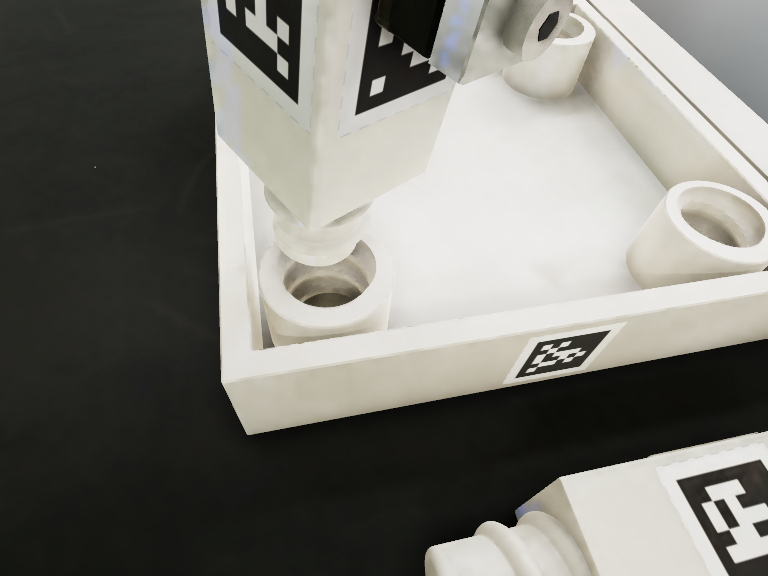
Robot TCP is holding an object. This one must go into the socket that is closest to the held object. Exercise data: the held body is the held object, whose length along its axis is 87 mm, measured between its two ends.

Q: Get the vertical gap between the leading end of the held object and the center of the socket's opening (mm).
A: 2.7 mm

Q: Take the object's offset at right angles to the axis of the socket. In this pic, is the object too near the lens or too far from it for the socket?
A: Too far

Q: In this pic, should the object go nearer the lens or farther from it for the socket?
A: Nearer

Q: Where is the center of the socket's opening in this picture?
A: [327, 266]

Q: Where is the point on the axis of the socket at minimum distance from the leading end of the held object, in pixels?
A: [327, 258]

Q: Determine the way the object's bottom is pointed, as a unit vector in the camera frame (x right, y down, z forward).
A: [-0.18, 0.55, 0.82]

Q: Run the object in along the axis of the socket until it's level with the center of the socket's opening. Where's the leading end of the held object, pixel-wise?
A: [316, 242]

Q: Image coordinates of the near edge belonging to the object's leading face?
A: [317, 269]

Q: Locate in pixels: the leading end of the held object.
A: [316, 235]

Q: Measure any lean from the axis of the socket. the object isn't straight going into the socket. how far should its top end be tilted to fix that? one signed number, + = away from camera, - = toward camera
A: +3°

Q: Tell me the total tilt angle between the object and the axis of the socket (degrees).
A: 7°
